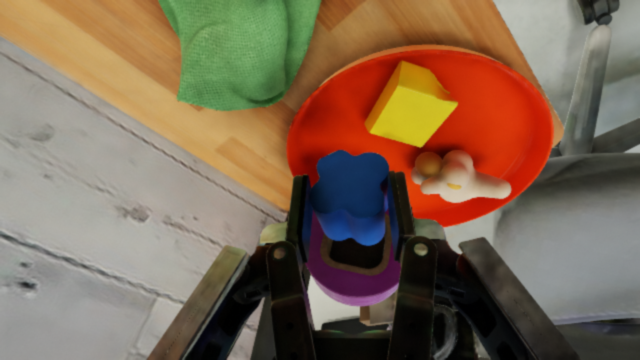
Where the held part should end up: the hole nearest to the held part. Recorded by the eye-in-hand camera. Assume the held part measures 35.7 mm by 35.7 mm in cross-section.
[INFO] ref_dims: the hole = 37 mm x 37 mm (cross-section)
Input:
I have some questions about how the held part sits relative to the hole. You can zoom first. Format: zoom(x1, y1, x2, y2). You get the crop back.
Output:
zoom(290, 170, 430, 310)
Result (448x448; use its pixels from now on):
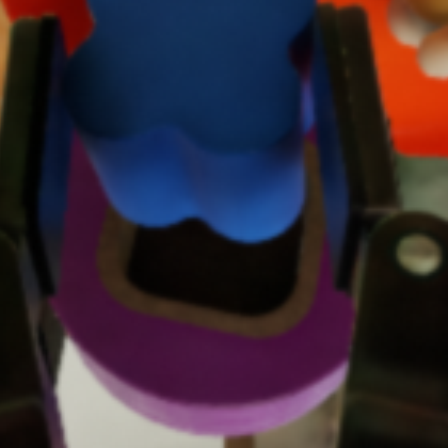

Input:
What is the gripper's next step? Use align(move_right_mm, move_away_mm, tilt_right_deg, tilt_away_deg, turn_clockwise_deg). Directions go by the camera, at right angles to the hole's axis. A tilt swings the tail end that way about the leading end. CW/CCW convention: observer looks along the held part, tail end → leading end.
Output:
align(0.6, -3.6, 4, 0, 1)

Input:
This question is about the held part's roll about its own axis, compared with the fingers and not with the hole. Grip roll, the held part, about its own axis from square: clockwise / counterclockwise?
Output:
Clockwise

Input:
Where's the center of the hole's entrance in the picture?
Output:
(214, 217)

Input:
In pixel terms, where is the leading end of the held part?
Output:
(210, 140)

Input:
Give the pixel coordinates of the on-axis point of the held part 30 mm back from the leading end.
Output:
(195, 66)

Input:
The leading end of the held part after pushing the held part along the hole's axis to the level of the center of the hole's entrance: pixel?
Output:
(211, 201)
